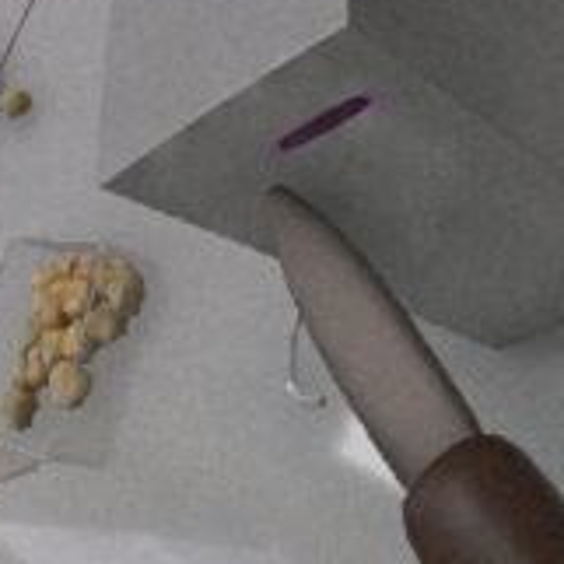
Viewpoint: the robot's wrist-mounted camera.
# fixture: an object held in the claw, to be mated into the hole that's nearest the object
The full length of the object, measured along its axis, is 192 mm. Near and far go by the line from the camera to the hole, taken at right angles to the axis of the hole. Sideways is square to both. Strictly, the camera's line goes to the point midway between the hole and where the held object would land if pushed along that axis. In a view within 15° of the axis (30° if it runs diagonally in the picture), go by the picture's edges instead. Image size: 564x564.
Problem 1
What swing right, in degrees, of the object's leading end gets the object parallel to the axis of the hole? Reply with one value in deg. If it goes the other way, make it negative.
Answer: +24

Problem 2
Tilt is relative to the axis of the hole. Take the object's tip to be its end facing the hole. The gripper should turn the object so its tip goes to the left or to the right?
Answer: So the tip goes to the right.

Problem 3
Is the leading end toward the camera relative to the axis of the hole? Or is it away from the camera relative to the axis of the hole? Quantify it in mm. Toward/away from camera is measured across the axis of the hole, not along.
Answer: Away, 9.7 mm

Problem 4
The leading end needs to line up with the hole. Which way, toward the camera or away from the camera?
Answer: Toward
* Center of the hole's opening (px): [323, 123]
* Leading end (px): [271, 190]
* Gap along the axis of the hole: 2.6 mm
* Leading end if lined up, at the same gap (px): [323, 141]
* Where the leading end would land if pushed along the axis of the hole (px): [270, 172]
